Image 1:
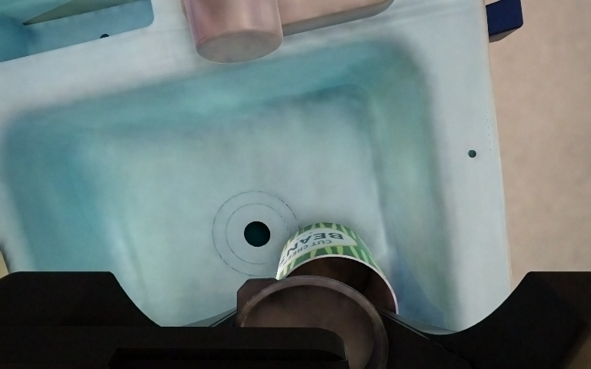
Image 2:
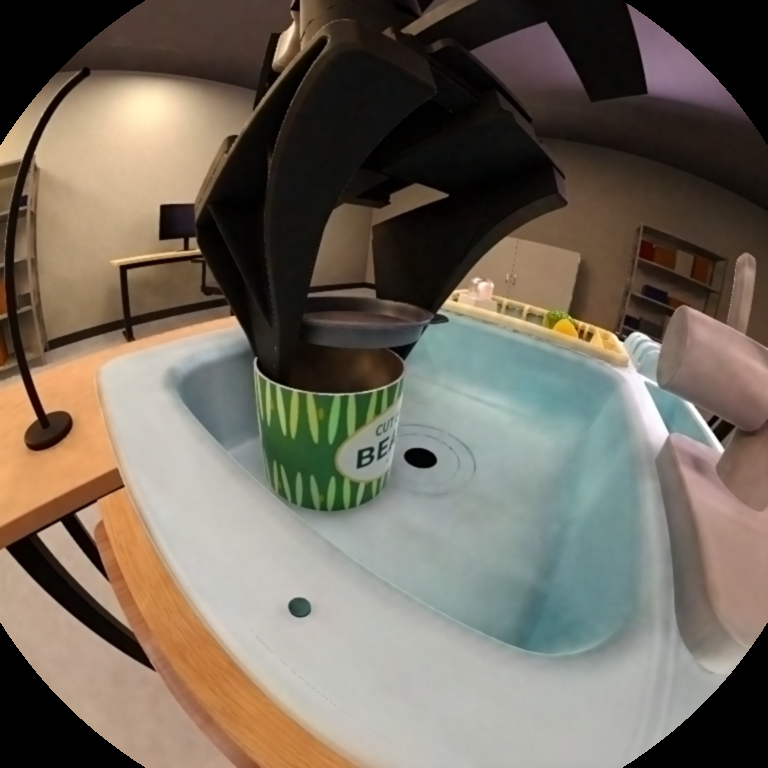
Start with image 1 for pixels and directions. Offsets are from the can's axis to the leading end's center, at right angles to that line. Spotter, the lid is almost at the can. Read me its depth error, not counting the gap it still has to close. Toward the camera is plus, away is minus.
-1.3 mm

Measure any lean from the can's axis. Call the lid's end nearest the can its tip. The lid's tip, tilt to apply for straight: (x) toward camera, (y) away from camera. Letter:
y

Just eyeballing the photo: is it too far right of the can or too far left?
It's too far left.

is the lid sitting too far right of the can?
no
